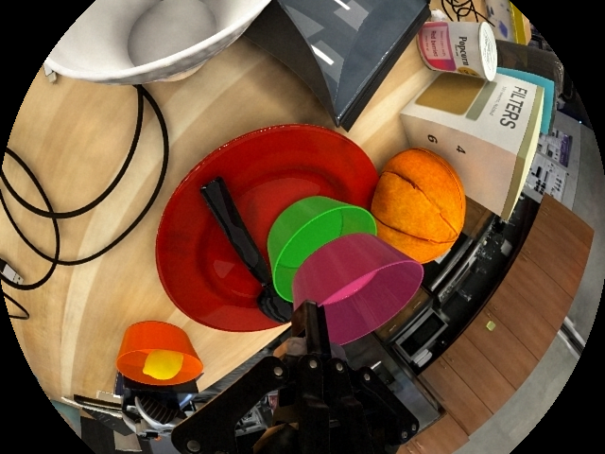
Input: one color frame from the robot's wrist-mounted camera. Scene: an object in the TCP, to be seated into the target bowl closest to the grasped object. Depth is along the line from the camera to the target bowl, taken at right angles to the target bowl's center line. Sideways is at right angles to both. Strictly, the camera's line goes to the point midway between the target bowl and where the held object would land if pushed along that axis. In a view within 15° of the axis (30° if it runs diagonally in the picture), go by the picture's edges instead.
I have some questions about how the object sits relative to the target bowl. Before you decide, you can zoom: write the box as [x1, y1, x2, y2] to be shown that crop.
[220, 150, 430, 360]
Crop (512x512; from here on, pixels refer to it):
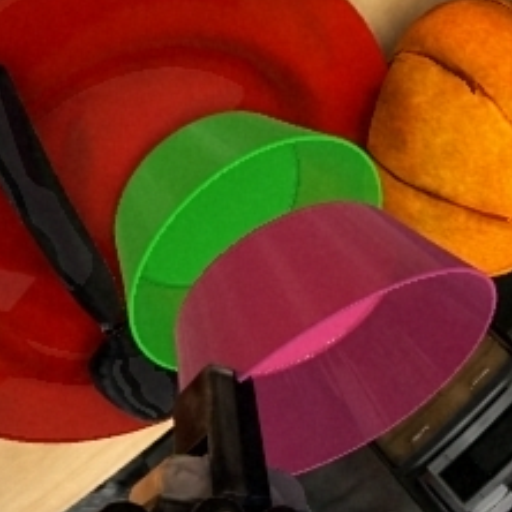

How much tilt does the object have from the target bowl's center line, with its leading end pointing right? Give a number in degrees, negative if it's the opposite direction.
8.6

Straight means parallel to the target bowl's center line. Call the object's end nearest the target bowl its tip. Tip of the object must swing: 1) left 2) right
1

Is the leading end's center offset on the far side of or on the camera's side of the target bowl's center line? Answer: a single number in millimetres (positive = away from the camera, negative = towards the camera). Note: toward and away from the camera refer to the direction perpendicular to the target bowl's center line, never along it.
1.9

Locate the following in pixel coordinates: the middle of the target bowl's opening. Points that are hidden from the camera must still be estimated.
(269, 270)

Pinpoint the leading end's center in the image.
(293, 297)

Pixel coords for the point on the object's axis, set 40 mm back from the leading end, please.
(342, 379)

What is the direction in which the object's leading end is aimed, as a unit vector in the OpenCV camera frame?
[-0.32, -0.58, 0.75]

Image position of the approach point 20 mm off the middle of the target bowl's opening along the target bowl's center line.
(298, 302)

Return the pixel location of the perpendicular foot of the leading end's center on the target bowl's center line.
(291, 295)

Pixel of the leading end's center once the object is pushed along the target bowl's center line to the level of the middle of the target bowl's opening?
(270, 272)

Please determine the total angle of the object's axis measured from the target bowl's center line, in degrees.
9.1°

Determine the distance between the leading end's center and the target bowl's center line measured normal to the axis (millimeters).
1.9 mm
